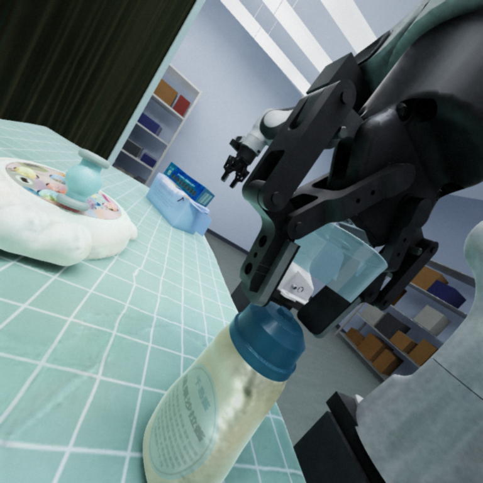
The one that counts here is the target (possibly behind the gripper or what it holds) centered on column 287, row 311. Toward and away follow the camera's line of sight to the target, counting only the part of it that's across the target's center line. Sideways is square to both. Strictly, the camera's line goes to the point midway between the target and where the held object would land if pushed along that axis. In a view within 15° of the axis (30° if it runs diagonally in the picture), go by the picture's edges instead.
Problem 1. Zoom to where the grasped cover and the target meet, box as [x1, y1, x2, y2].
[230, 230, 360, 360]
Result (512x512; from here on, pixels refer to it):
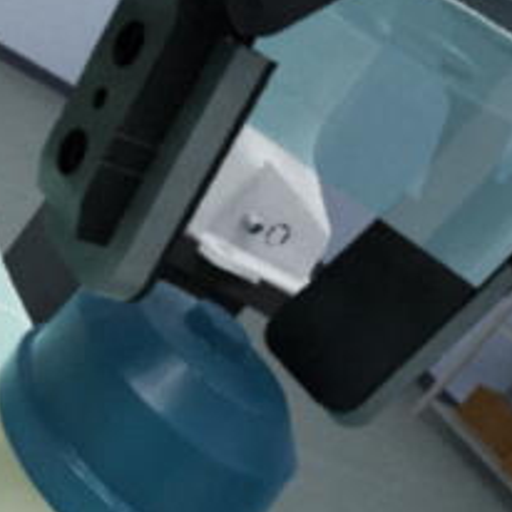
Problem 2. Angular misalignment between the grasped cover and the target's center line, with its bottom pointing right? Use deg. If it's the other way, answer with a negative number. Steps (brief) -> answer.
Bottom at (327,181)
20 mm back along its center line: (407,73)
If it were straight, that would be at (412,75)
The difference has a component of 5.5 px left
At about 7.22 px/mm, that's 5.5 / 7.22 = 0.8 mm
Its top leans asin(0.8 / 20) = 2° that way, so its bottom points right
Answer: 2
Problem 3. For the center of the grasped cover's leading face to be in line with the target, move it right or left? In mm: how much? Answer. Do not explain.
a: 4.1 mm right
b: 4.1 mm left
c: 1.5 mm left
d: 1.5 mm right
d
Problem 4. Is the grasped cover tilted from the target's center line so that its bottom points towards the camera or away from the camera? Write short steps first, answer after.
If it were straight, the grasped cover would be seen about 85° from end-on
It's seen about 90° from end-on
Its top leans 90 - 85 = 5° away from the camera, so its bottom points towards the camera
Answer: towards
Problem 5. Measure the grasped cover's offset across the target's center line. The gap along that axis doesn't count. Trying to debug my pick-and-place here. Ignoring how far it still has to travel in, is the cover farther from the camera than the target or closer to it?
Closer
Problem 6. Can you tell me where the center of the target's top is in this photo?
(227,321)
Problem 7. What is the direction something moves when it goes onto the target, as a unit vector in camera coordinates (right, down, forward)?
[-0.58, 0.80, 0.16]
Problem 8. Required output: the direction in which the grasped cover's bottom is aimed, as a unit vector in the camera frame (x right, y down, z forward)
[-0.58, 0.81, 0.06]
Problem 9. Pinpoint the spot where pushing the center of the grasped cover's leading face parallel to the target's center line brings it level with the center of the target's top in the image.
(214,321)
